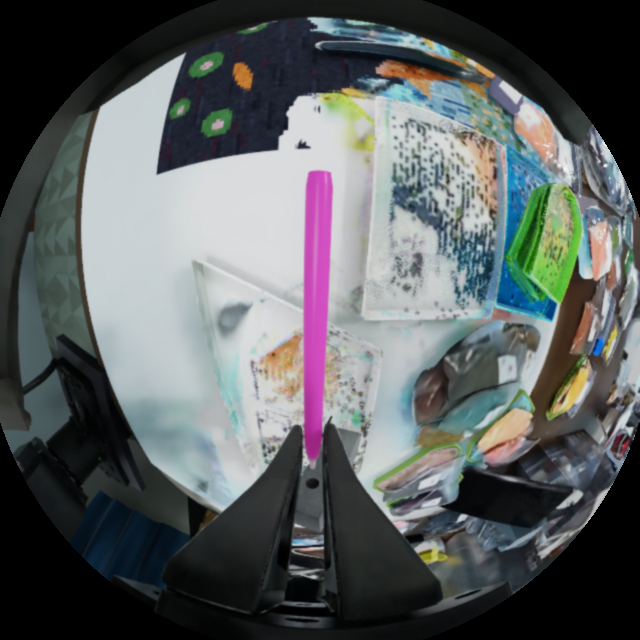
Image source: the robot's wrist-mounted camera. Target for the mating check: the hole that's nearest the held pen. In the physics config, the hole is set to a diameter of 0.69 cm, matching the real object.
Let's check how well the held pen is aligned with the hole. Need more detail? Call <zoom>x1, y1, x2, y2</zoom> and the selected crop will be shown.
<zoom>270, 420, 370, 520</zoom>
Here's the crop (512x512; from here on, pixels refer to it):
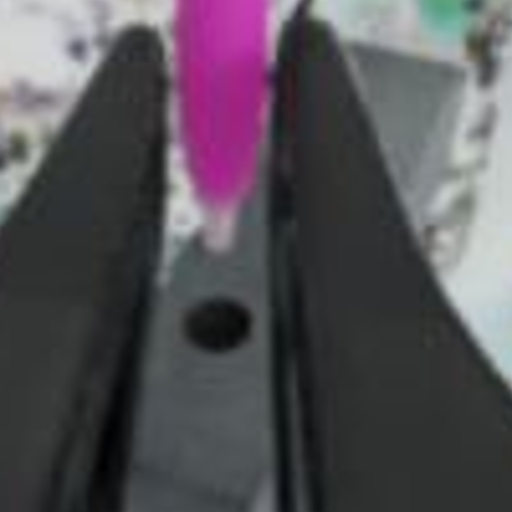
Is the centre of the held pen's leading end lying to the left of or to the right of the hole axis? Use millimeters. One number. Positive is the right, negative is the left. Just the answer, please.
0.7
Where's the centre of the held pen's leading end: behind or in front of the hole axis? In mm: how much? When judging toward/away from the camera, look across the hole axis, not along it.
4.3 mm behind
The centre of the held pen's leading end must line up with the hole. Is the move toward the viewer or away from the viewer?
Toward
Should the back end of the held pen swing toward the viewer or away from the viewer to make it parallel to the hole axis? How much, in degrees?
6.5 degrees away
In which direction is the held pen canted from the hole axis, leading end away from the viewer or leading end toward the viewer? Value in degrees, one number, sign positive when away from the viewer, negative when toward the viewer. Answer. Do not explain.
6.5
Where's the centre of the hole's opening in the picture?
(217, 324)
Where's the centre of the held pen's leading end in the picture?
(217, 239)
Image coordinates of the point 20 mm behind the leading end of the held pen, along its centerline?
(219, 126)
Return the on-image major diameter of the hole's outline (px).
70
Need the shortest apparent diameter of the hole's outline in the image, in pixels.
54
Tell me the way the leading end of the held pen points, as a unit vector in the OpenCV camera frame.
[-0.03, 0.92, 0.39]
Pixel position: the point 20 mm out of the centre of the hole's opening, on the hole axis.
(208, 210)
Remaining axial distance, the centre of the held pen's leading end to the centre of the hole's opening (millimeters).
9.7 mm
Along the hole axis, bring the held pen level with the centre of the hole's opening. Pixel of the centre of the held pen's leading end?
(221, 291)
